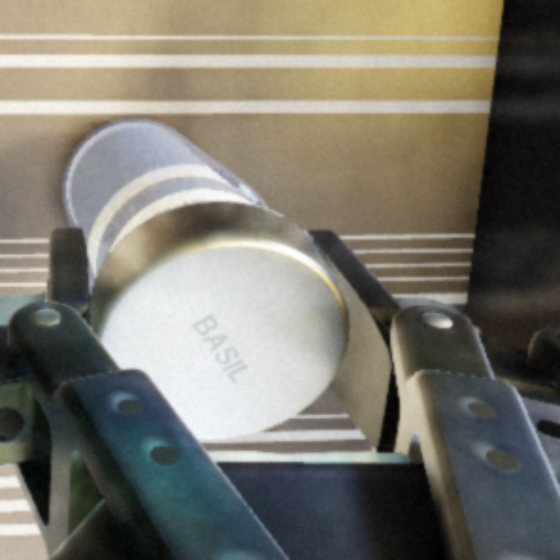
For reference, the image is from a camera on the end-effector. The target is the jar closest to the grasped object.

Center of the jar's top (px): (185, 264)
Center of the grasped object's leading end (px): (207, 301)
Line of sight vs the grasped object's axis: 38 degrees
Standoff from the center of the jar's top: 24.2 mm
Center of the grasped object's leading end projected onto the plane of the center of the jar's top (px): (180, 261)

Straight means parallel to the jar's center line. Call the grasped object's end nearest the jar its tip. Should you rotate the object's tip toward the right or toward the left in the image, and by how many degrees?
Toward the left, 2°

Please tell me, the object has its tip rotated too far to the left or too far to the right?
Too far to the right.

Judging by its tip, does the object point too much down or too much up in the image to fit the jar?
up

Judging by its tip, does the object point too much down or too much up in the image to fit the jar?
up

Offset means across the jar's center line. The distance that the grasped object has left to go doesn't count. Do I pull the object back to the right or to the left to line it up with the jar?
right
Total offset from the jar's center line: 1.4 mm
